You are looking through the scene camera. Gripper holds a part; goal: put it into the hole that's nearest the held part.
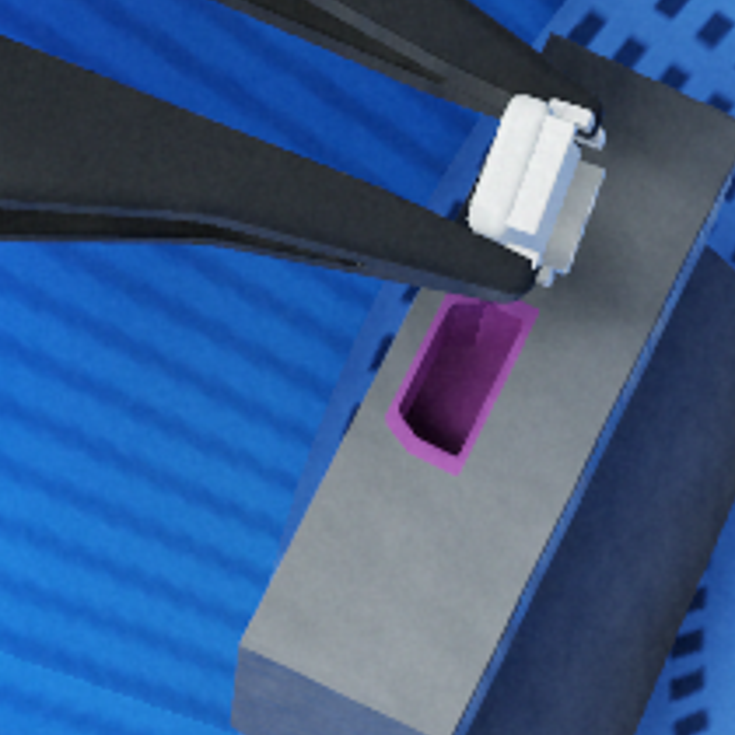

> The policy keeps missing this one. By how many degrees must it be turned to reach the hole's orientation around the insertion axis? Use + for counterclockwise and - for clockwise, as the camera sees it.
-4°
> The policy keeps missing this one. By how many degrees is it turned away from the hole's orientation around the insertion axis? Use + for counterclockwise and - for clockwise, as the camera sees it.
4°
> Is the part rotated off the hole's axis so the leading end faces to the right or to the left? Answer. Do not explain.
right
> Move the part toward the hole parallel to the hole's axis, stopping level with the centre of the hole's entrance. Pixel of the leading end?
(521, 329)
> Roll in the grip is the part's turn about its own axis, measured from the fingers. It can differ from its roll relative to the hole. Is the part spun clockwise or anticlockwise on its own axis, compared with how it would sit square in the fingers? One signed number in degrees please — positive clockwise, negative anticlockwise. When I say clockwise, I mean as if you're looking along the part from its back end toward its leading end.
-2
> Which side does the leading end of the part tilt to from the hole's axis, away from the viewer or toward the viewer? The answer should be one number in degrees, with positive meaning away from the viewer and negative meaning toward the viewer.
13
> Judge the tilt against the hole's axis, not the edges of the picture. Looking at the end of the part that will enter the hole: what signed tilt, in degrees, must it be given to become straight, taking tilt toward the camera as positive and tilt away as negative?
13°
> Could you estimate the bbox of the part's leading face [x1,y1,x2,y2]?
[504, 144, 604, 275]
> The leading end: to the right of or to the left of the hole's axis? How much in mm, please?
5 mm right
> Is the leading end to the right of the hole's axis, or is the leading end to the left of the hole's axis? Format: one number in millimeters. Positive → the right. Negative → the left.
5
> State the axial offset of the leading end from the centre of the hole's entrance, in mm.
35
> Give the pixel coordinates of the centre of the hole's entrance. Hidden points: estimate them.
(458, 373)
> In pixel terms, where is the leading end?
(555, 213)
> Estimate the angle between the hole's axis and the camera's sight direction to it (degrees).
19
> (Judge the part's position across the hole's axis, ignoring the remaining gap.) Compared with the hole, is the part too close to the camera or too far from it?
Too far
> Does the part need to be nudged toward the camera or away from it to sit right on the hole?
Toward it
